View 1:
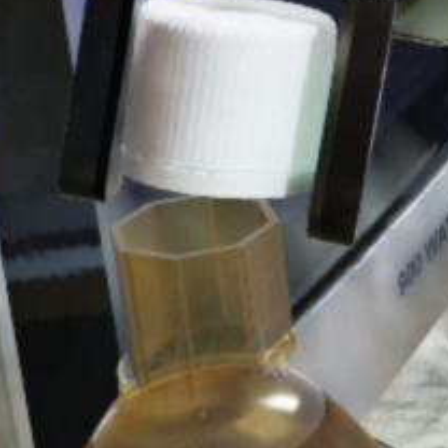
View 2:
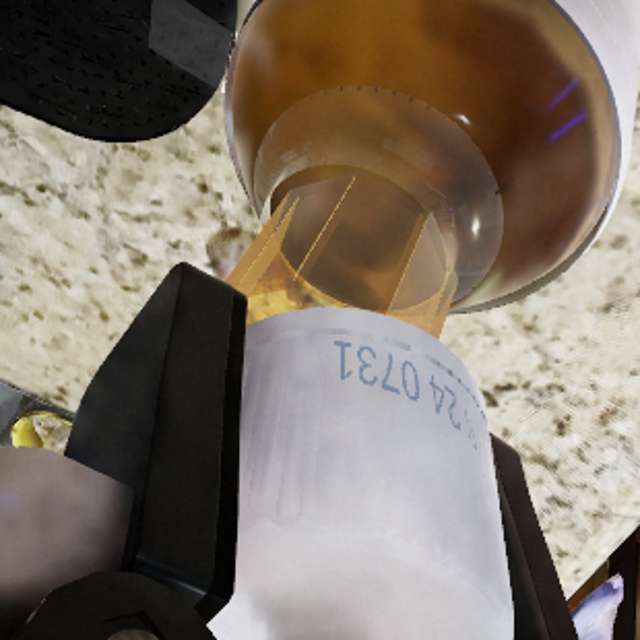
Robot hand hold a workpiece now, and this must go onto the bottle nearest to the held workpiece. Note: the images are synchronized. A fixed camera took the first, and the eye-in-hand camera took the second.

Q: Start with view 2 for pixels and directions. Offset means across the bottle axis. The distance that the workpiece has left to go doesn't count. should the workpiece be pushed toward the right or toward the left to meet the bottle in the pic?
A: toward the left
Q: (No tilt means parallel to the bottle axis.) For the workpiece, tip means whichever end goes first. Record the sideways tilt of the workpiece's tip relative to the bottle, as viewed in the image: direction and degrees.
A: Left, 13°
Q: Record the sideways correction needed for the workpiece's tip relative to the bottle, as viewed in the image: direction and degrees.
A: Right, 13°
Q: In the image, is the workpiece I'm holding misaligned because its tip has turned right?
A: No
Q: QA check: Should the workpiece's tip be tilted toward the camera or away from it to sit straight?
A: The tip should be tilted 5° toward the camera.
